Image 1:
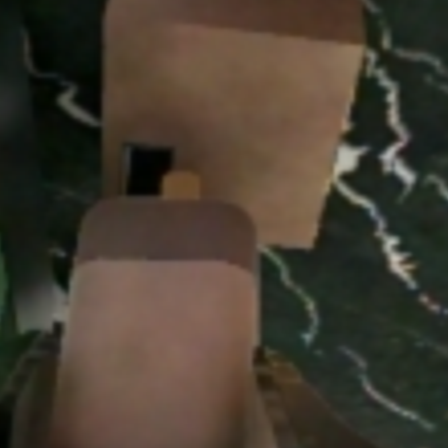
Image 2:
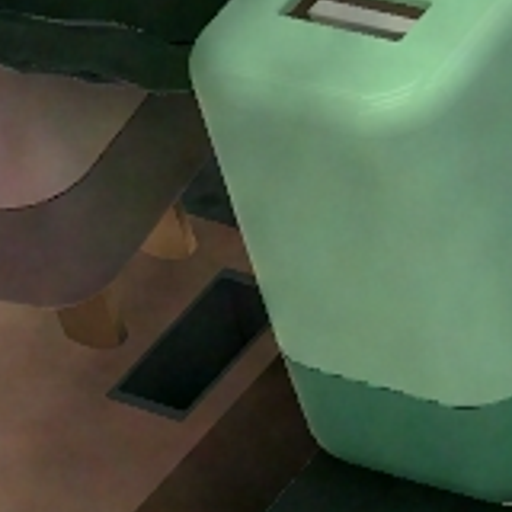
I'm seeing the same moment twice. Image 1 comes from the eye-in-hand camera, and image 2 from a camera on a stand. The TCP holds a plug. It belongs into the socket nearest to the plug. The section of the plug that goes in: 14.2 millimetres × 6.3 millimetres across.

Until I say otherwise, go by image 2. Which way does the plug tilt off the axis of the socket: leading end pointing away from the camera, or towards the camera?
Towards
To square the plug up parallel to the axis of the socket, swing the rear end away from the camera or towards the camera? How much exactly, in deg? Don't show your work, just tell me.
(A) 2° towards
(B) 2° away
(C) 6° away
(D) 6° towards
A
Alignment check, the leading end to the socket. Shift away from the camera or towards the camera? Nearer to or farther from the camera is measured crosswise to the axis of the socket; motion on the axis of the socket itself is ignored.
Towards
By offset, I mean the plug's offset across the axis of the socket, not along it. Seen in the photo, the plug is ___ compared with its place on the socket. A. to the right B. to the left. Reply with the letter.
B
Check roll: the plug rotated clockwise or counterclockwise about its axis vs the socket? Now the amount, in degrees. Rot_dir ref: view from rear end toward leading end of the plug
Counterclockwise, 8°
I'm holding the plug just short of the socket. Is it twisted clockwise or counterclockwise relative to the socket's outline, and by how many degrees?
Counterclockwise, 8 degrees.
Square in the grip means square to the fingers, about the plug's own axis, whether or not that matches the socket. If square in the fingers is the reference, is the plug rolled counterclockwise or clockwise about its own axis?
Counterclockwise
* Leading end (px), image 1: (184, 198)
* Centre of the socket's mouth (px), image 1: (145, 181)
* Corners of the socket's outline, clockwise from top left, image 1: (124, 147), (170, 151), (165, 212), (122, 208)
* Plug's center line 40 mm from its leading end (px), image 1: (165, 396)
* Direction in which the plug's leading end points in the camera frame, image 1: [0.09, -0.81, 0.58]
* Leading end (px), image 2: (134, 299)
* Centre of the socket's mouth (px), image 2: (203, 343)
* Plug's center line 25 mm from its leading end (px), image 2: (57, 86)
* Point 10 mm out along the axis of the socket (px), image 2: (172, 262)
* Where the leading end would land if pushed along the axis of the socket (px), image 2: (143, 323)
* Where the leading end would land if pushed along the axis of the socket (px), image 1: (186, 186)
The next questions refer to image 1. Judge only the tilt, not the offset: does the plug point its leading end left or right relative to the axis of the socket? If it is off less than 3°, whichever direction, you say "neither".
neither
